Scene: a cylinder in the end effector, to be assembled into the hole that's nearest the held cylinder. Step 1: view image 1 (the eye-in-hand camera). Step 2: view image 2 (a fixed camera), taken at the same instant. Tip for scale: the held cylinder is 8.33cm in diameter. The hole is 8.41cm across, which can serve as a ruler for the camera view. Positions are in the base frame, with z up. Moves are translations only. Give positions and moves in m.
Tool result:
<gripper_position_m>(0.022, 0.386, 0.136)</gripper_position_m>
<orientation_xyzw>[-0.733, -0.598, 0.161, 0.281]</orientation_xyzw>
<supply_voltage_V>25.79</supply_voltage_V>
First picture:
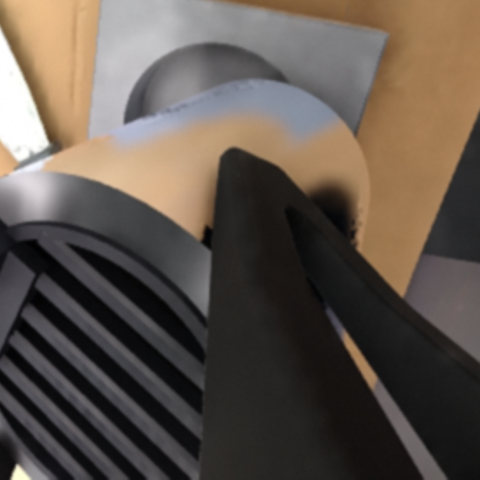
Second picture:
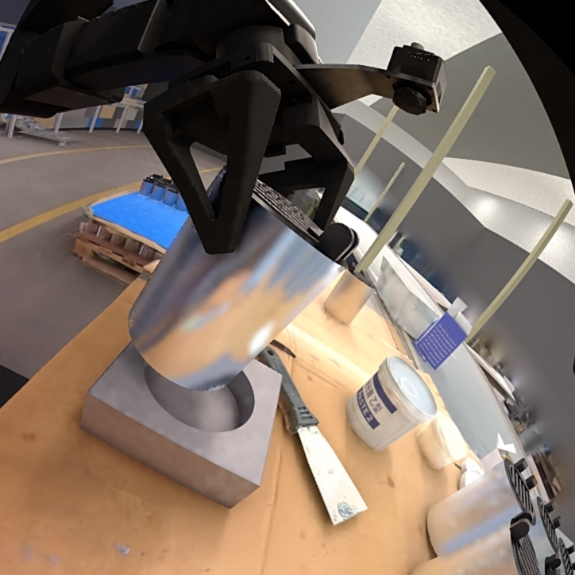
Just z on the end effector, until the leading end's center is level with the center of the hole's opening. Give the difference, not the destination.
(0.000, 0.000, -0.019)

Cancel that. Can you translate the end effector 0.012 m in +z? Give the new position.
(0.022, 0.386, 0.148)
